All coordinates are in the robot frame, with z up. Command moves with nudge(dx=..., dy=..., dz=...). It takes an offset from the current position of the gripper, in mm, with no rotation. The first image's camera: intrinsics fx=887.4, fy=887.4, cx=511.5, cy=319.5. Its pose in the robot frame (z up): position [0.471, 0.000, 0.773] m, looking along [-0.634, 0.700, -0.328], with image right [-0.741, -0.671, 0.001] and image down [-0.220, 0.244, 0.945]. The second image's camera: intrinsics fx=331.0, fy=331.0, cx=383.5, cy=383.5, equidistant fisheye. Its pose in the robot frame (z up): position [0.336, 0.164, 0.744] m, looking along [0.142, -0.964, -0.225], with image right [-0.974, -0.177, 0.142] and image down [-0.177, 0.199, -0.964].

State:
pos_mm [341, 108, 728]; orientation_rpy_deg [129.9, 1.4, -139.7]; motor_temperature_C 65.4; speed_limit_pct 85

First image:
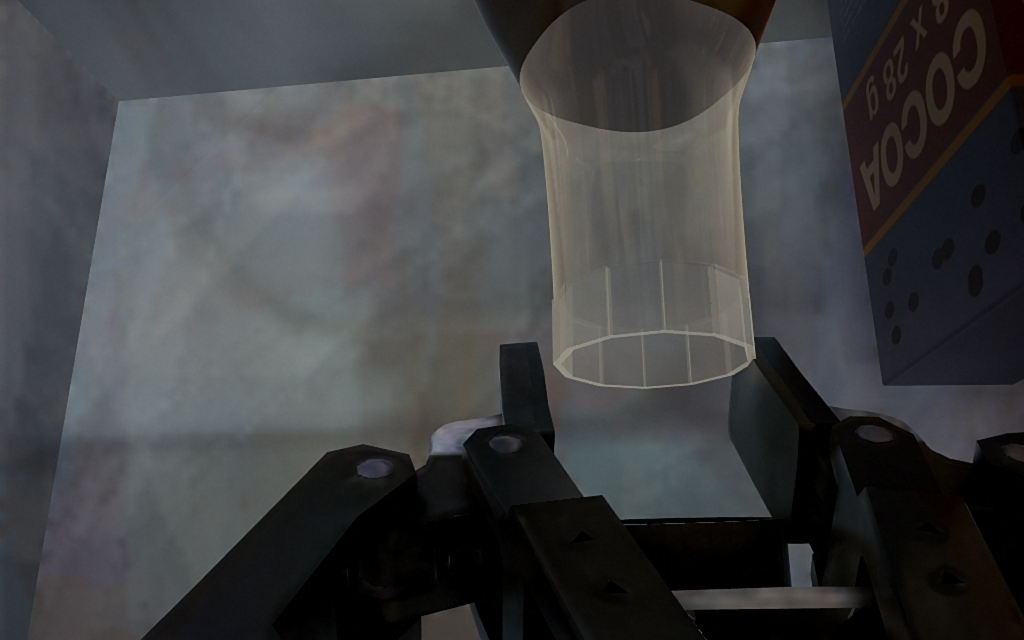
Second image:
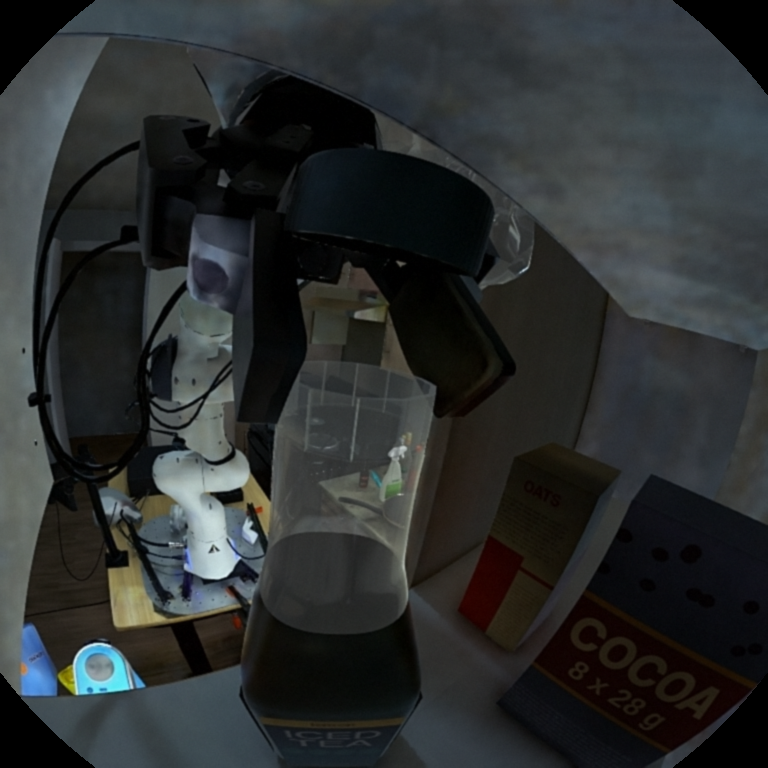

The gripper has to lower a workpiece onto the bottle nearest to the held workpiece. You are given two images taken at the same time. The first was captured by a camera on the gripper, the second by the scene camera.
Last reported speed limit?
85%
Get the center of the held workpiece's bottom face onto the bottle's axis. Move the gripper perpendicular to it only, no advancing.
nudge(dx=1, dy=-2, dz=0)
